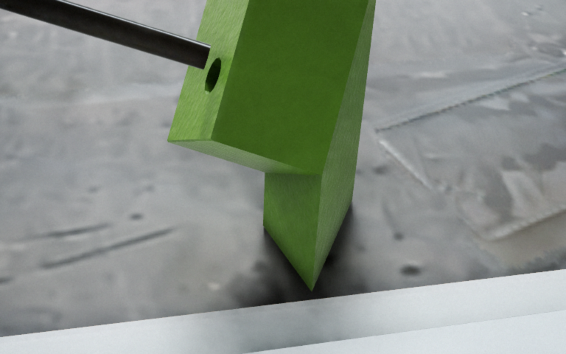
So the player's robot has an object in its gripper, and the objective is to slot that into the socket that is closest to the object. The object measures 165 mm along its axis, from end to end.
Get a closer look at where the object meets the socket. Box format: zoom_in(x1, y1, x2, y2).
zoom_in(110, 0, 270, 160)
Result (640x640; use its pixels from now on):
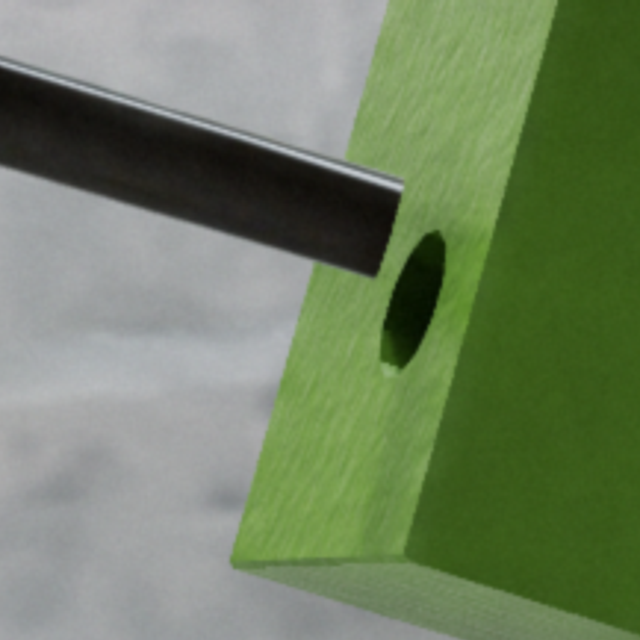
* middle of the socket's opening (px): (412, 304)
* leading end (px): (389, 229)
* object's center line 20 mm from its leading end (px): (88, 137)
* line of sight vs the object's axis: 86°
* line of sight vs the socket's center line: 73°
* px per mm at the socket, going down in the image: 15.2
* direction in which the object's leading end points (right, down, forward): [0.95, 0.27, 0.18]
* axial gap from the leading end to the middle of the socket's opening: 3.5 mm

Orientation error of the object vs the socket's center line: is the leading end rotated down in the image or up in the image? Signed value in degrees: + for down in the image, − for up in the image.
-3

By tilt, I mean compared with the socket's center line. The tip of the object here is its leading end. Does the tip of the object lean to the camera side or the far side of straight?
It leans to the camera side, by 13°.

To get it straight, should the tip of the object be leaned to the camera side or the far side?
Lean it 13° to the far side.

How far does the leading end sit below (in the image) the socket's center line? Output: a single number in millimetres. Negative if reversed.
-4.1

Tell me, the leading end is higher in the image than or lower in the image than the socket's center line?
higher

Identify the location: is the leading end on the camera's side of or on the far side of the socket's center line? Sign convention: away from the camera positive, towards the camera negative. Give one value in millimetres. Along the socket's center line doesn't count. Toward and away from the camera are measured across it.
-1.3

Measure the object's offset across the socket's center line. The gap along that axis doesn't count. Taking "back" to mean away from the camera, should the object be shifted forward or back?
back
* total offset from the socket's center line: 4.3 mm
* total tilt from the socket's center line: 13°
